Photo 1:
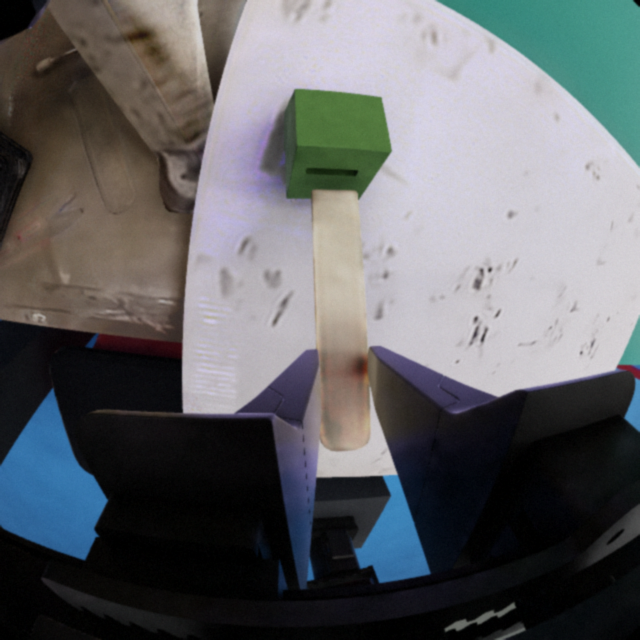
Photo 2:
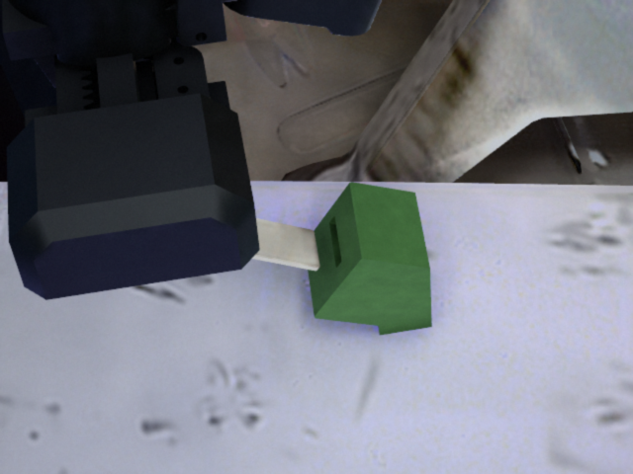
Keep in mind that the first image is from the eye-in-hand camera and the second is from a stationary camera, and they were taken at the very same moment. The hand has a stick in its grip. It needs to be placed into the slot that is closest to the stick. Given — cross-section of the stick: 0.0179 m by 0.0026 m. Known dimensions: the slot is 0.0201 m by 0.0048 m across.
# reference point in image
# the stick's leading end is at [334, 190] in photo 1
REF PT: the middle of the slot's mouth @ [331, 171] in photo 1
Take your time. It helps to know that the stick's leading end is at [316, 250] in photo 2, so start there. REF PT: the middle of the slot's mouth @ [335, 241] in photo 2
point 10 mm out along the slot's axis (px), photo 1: [333, 194]
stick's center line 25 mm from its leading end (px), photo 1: [337, 250]
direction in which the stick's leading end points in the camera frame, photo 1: [-0.04, -0.99, 0.14]
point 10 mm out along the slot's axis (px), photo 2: [310, 238]
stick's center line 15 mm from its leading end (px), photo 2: [279, 243]
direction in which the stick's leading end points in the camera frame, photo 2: [0.89, 0.18, 0.42]
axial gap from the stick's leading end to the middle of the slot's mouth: 0.57 cm
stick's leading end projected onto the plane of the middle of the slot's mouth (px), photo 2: [330, 252]
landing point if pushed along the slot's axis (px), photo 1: [333, 178]
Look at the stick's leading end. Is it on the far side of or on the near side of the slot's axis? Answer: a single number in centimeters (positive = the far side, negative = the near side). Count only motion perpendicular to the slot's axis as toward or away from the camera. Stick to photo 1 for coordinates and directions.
0.52
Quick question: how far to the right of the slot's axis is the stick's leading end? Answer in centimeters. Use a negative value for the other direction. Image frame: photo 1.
0.03
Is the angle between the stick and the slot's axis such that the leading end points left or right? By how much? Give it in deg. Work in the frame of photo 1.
1° right
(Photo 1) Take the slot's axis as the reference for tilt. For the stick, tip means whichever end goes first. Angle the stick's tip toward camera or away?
toward
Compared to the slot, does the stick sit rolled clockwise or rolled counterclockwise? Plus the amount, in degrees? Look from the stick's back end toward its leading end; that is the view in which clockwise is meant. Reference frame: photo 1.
5° counterclockwise
